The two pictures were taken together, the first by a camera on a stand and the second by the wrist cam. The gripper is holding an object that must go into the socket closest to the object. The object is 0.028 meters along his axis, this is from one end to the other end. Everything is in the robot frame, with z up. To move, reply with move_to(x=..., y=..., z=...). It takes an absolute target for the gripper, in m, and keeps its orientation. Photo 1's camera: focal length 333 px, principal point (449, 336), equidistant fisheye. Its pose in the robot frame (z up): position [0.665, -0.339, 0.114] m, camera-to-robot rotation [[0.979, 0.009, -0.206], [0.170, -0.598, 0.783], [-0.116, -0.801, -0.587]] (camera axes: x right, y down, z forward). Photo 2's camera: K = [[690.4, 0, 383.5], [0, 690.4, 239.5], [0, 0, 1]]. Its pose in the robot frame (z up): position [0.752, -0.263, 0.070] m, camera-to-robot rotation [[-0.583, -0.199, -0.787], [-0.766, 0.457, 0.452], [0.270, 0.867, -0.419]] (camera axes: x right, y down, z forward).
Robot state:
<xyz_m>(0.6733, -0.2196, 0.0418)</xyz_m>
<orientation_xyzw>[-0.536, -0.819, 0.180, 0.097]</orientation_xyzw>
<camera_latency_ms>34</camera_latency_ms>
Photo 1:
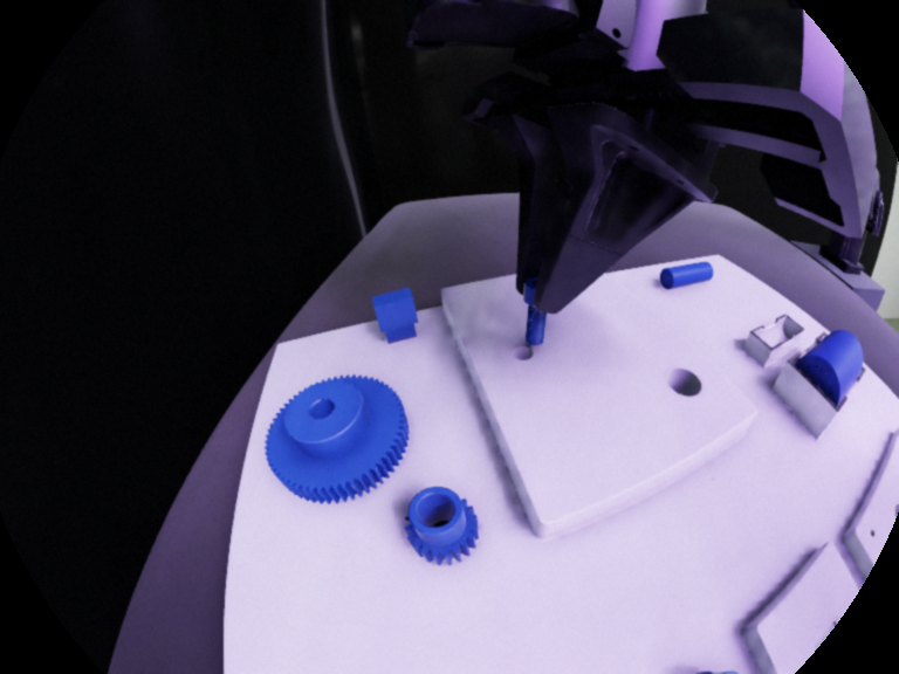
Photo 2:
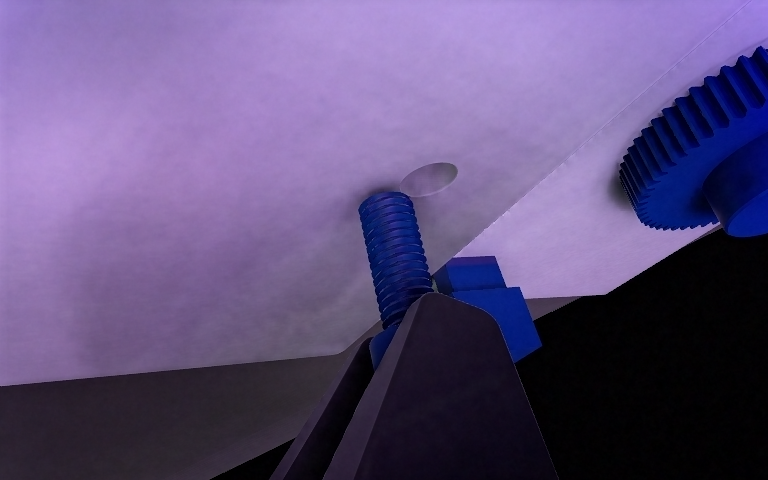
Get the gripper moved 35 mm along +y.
move_to(x=0.6733, y=-0.1846, z=0.0418)
